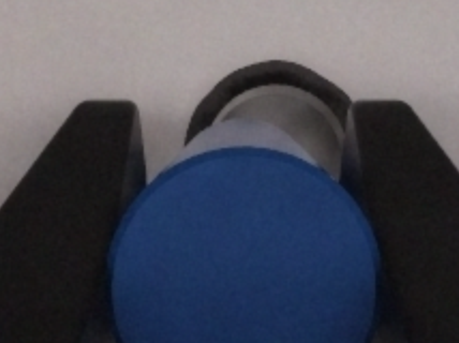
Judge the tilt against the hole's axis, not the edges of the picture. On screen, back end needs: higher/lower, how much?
Higher, 9°

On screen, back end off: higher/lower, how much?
Lower, 9°

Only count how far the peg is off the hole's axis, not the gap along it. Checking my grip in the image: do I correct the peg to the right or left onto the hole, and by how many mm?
Right, 4.0 mm

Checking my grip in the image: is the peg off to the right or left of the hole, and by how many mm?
Left, 4.0 mm

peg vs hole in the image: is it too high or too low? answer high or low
low
